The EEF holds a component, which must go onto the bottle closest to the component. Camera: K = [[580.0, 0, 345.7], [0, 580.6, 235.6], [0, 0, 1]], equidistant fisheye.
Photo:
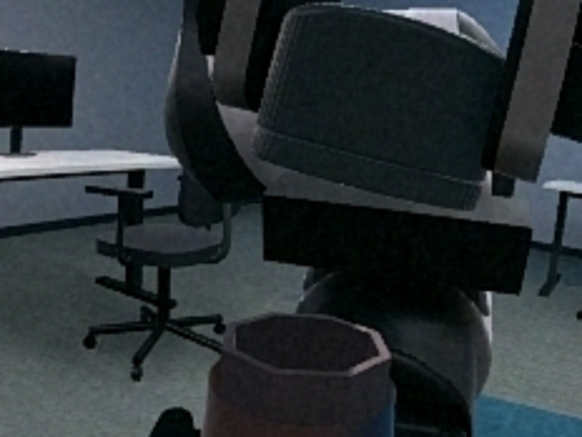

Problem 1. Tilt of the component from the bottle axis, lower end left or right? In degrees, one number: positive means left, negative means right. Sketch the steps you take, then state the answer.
Lower end at [363, 179]
10 mm back along its center line: [382, 103]
If it were straight, that would be at [370, 101]
The difference has a component of 12.2 px right
At about 7.9 px/mm, that's 12.2 / 7.9 = 1.5 mm
Its top leans asin(1.5 / 10) = 9° that way, so its lower end points left
=> 9
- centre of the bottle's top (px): [304, 340]
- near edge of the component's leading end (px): [368, 192]
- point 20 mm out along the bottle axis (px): [315, 197]
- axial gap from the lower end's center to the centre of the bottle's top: 23.2 mm
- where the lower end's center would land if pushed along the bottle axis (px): [346, 349]
